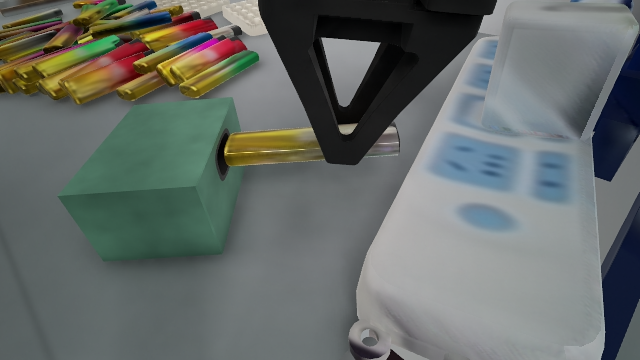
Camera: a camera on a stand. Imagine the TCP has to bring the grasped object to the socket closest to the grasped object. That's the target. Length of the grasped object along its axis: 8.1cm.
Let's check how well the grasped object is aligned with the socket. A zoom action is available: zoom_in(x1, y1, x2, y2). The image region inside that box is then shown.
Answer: zoom_in(190, 50, 330, 190)
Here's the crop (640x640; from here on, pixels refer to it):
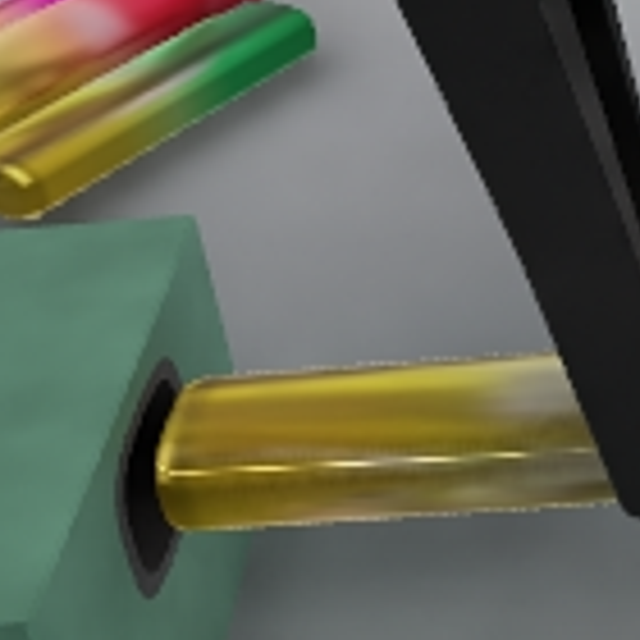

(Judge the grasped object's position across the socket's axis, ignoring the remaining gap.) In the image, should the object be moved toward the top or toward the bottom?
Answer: Bottom

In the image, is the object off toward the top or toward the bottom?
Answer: Top

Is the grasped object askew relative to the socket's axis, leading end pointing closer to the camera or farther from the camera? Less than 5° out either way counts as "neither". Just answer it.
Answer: neither

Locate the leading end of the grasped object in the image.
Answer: (175,453)

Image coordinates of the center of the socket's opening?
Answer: (159,474)

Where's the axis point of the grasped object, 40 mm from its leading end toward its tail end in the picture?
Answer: (551,427)

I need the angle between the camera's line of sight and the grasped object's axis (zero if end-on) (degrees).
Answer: 72°

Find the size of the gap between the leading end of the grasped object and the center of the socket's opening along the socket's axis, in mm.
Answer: 2.5 mm

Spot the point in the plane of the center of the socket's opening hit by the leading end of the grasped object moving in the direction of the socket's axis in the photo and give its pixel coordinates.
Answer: (152,455)

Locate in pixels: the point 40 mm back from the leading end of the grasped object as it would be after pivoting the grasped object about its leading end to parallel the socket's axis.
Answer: (551,424)

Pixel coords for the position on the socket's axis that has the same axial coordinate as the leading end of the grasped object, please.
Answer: (182,472)
